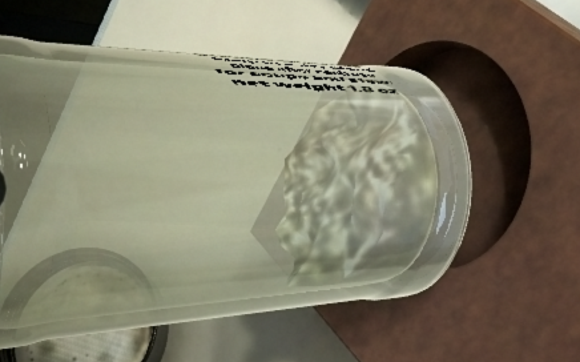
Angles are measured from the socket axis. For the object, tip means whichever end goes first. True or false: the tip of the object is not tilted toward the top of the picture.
False

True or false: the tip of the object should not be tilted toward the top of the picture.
True

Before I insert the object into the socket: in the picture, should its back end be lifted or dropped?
Lifted

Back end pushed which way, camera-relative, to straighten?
Toward the camera.

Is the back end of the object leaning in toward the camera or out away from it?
away

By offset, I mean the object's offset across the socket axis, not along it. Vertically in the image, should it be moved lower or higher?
Higher

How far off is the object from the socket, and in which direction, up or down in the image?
6 mm down

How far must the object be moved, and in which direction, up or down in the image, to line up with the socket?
6 mm up

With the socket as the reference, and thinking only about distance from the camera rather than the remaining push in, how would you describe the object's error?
Further from the camera than the target

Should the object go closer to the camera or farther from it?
Closer
